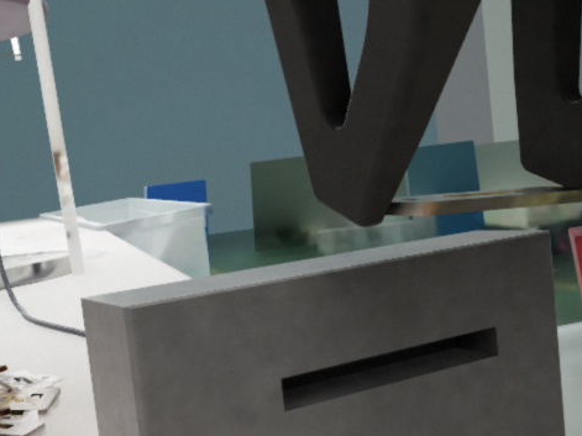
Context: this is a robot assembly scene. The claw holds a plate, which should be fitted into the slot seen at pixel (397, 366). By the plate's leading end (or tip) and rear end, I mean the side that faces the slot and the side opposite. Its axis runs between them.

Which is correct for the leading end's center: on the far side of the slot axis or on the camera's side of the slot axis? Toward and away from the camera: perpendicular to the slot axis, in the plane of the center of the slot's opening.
far side

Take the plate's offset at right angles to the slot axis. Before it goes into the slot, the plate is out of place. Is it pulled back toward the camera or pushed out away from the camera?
Pushed out

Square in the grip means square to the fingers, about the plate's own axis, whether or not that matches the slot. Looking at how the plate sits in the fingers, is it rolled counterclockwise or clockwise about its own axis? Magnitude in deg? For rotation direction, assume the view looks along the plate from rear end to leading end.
4° clockwise

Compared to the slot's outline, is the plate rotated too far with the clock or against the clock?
with

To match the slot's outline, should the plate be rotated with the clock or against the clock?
against

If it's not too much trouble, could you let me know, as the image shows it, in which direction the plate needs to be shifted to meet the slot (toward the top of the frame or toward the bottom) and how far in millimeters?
Toward the bottom of the frame, 30.7 mm

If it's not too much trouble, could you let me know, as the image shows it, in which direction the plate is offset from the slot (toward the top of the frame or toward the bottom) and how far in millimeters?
Toward the top of the frame, 30.7 mm

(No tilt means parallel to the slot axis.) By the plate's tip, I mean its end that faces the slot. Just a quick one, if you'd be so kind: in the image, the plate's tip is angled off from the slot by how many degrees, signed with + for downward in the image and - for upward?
-2°

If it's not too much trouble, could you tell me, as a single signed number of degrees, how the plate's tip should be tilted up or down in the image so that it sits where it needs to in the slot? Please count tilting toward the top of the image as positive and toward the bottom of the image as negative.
-2°

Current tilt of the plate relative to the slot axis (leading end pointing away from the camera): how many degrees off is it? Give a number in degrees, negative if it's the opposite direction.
-1
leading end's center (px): (443, 199)
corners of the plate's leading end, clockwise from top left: (337, 201), (534, 186), (534, 197), (338, 213)
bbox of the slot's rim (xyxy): [281, 326, 498, 411]
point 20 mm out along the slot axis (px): (475, 382)
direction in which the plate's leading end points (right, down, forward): [-0.49, -0.07, 0.87]
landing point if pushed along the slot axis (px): (416, 200)
